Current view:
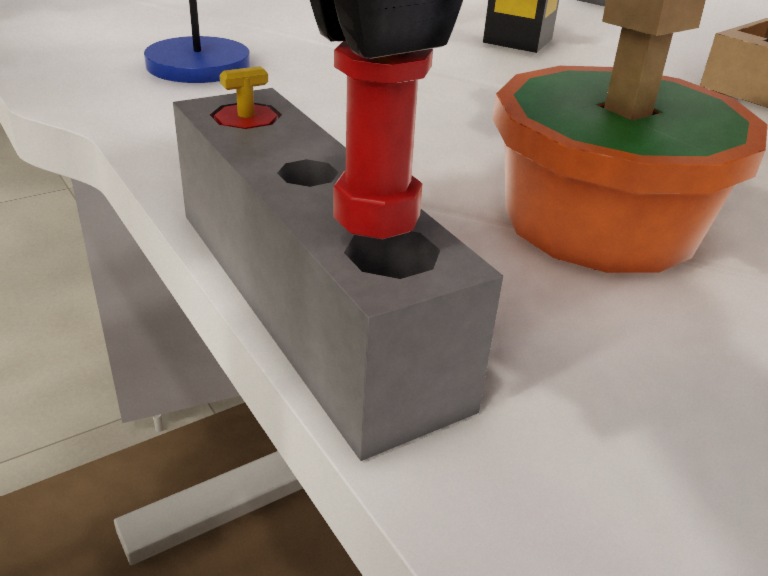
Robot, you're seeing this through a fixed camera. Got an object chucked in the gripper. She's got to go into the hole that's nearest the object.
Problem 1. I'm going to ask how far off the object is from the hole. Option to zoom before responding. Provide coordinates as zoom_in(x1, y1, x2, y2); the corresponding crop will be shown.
zoom_in(210, 0, 510, 300)
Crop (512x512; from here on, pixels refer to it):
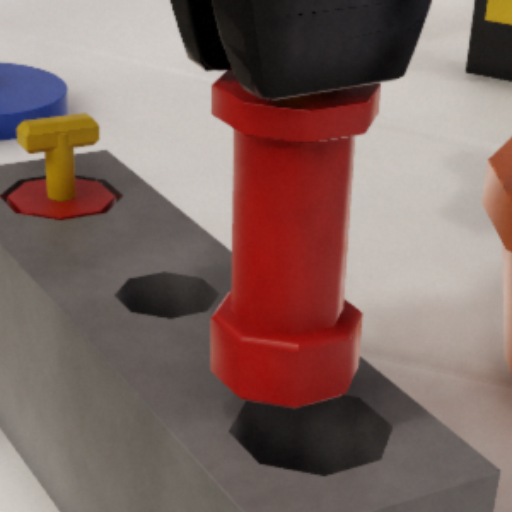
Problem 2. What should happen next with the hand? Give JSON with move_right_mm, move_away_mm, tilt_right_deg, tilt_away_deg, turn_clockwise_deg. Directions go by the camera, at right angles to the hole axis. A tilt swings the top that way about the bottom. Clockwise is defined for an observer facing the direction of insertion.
{"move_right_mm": 4.2, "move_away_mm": -2.9, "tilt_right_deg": 1, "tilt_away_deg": 0, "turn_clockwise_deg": 0}
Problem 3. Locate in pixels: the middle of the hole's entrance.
[311, 429]
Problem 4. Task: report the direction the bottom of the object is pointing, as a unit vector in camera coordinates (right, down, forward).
[-0.04, 0.82, 0.57]
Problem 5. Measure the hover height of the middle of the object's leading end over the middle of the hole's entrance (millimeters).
7
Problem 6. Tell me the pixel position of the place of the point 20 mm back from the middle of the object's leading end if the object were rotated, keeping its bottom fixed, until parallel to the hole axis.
[292, 239]
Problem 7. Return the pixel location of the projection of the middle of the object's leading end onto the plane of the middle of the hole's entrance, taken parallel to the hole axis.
[282, 416]
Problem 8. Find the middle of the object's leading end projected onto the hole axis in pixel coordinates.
[314, 386]
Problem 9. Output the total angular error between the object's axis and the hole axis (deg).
1
